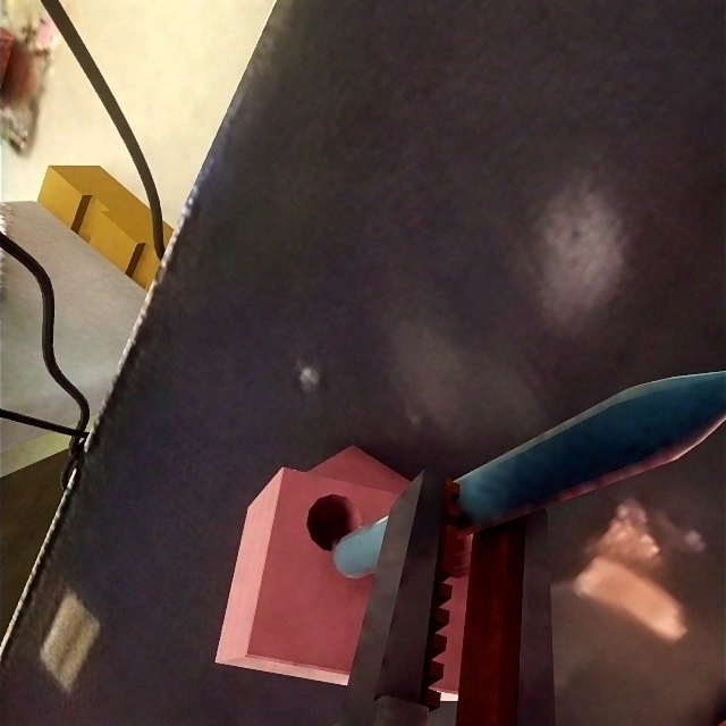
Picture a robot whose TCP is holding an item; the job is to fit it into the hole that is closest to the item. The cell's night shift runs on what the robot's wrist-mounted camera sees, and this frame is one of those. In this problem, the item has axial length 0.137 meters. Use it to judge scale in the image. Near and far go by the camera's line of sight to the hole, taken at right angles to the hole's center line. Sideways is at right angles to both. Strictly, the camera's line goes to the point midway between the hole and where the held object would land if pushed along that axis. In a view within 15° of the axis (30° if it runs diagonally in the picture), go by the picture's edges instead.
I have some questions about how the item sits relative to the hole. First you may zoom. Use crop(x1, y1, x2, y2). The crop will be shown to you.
crop(200, 450, 450, 700)
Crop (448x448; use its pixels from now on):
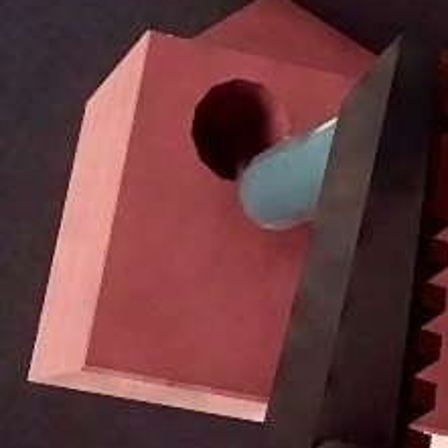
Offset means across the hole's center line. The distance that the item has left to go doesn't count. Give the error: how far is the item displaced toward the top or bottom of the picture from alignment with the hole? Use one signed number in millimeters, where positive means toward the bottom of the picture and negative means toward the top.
+9.9 mm
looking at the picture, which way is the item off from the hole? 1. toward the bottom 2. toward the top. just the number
1
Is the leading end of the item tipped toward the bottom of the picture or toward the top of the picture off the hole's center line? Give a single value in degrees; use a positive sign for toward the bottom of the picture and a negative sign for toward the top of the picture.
-1
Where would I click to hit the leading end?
[273, 191]
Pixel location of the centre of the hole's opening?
[241, 130]
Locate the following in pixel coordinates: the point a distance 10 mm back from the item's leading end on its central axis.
[294, 182]
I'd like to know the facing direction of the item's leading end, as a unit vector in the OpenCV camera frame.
[-0.31, 0.35, 0.88]
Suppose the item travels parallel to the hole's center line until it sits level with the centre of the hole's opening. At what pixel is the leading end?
[260, 198]
